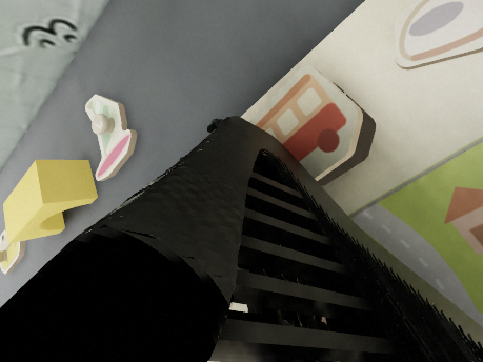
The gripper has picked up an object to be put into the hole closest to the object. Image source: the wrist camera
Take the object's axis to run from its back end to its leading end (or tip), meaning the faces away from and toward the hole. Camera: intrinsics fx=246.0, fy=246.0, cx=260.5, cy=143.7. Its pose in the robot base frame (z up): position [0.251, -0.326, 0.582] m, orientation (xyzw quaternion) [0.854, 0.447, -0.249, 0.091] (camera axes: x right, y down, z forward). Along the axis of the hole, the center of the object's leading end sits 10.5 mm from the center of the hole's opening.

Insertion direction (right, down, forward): [0.51, 0.07, 0.86]

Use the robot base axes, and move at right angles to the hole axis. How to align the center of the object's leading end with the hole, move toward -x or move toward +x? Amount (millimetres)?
0 mm

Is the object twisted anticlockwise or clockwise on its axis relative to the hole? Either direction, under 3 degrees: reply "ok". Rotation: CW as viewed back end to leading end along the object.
ok
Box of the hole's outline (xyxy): [215, 82, 374, 228]

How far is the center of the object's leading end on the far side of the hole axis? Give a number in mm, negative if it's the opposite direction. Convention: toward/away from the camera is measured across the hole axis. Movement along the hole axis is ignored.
0
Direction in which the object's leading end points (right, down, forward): [0.64, 0.07, 0.76]
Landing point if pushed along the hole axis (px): (282, 163)

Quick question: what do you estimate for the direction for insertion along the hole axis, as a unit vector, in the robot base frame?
[0.00, 0.00, -1.00]
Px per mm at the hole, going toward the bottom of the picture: 2.9
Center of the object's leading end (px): (267, 163)

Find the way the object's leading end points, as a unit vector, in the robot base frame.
[0.10, 0.13, -0.99]

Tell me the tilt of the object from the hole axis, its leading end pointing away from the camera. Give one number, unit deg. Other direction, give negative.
-9.3
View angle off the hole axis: 25.4 degrees

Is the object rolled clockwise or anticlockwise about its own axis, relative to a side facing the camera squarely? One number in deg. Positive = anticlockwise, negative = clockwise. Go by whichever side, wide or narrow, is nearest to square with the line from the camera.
35.4
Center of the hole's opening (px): (283, 164)
